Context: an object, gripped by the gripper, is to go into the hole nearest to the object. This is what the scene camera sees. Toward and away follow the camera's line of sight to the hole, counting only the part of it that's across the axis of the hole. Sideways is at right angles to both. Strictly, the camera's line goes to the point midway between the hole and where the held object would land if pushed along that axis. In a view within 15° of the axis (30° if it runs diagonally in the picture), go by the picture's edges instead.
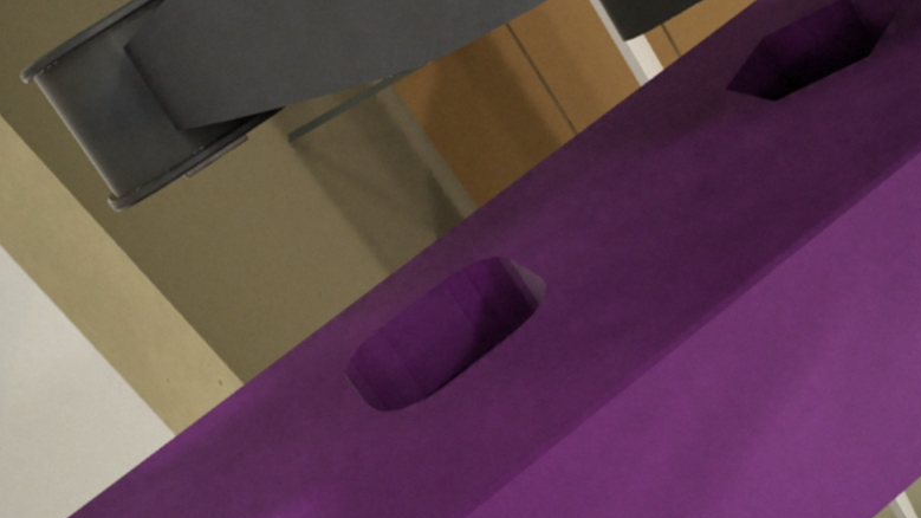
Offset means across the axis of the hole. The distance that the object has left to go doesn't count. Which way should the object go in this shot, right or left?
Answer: It should go right.
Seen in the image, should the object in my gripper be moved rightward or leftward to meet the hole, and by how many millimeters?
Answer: Rightward, 11.6 mm
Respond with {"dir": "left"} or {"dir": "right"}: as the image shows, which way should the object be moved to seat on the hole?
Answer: {"dir": "right"}
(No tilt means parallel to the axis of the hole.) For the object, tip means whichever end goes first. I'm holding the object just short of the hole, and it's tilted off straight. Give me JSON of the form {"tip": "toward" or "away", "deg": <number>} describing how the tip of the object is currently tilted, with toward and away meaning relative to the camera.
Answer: {"tip": "toward", "deg": 10}
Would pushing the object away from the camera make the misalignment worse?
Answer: Yes
